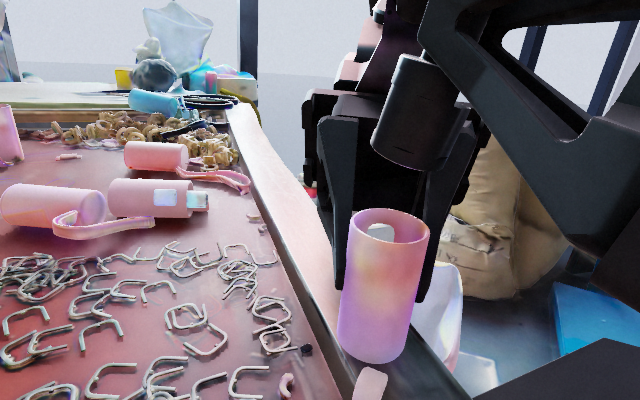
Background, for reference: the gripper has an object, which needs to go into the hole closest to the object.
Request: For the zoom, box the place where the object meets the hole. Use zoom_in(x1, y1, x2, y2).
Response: zoom_in(230, 80, 490, 340)
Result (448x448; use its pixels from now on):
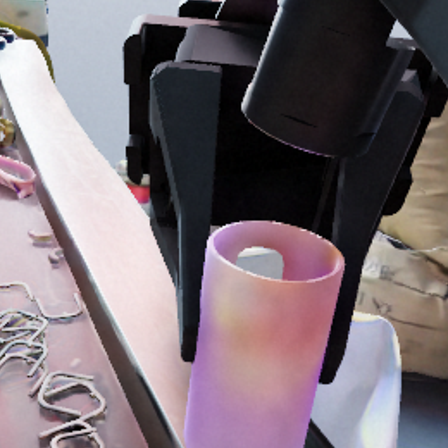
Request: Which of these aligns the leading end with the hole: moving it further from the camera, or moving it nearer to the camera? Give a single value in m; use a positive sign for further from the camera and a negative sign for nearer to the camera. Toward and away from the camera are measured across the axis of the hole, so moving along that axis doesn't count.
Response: 0.0011
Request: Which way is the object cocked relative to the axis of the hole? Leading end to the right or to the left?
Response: Left
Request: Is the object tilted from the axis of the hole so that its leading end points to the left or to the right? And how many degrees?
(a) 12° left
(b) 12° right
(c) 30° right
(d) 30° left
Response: a
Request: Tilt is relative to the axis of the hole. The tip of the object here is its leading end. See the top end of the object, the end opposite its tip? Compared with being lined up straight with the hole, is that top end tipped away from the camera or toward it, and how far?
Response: Toward the camera, 2 degrees.
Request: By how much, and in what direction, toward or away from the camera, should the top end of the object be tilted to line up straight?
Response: 2° away from the camera
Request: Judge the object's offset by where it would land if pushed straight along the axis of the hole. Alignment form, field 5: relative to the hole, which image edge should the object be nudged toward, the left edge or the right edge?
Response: Left edge
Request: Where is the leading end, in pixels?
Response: (302, 129)
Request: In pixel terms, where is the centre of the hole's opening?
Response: (275, 248)
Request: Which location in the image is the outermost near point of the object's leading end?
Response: (298, 150)
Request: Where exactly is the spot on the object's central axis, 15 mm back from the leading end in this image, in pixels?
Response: (330, 60)
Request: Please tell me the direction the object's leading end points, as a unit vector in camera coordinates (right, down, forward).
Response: [-0.26, 0.85, 0.46]
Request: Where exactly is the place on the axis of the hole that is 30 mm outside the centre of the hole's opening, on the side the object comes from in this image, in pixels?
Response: (297, 121)
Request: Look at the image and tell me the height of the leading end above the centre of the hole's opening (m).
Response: 0.0288
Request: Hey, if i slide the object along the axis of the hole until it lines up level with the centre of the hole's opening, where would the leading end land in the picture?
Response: (280, 251)
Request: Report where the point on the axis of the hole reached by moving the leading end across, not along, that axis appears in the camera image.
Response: (296, 127)
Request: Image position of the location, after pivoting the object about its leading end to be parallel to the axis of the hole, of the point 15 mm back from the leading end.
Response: (315, 56)
